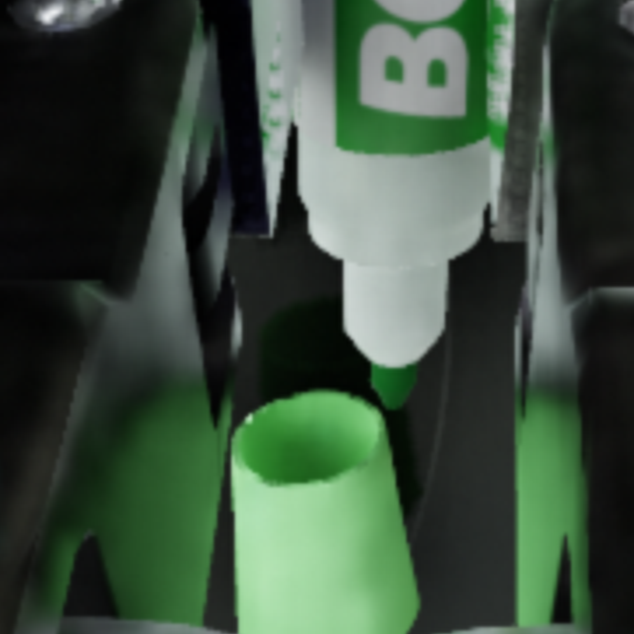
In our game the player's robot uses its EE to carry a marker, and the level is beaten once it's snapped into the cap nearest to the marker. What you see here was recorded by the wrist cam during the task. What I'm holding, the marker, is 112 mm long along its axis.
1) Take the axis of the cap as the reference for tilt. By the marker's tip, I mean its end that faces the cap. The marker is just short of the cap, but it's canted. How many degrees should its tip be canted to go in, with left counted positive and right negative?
-5°
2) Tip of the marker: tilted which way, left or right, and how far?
5° to the left
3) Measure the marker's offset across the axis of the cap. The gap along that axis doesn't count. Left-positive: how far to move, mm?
8 mm
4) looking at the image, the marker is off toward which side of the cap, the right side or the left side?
the right side
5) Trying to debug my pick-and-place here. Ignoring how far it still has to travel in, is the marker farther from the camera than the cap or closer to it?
Closer
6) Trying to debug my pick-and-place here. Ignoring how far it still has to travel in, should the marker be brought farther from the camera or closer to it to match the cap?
Farther
